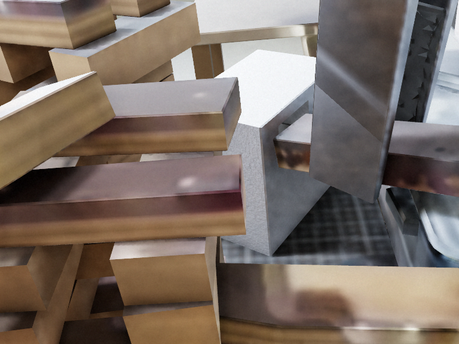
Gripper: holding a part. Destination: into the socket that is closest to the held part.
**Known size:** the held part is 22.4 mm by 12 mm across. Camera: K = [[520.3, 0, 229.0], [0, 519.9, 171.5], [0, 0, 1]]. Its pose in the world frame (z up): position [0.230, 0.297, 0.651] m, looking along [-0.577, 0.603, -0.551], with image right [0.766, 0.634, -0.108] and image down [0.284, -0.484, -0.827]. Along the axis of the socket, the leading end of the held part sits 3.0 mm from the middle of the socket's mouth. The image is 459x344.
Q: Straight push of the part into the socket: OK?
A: Not yet. Swing the part's tail end 5.4 degrees toward the bottom of the picture and 8.5 degrees away from the viewer, pivoting on its leading end. Move the part 4.7 mm toward the top of the picture and 5.9 mm away from the viewer. Then push it straight in.

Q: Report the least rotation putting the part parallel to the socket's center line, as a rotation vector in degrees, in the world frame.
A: [-1, 9, 4]

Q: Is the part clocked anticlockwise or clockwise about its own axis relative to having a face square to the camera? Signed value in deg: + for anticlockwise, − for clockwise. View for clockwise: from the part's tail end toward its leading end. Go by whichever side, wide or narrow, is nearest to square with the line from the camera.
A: 30.2

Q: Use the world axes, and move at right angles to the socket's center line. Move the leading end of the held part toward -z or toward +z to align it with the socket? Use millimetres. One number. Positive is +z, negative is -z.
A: 0.7

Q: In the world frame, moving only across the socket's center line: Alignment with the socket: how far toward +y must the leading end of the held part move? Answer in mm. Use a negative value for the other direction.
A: 7.4

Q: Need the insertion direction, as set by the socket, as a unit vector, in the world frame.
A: [-1.00, -0.09, 0.00]
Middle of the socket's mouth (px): (294, 127)
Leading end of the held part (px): (292, 140)
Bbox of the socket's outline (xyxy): [278, 99, 309, 157]
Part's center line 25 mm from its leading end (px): (352, 147)
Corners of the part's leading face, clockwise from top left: (271, 138), (305, 113), (310, 141), (278, 168)
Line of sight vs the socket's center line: 64.3 degrees
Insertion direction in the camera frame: [-0.82, -0.24, 0.52]
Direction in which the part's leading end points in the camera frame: [-0.75, -0.14, 0.65]
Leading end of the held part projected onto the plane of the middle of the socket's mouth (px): (285, 138)
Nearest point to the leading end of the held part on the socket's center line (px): (301, 129)
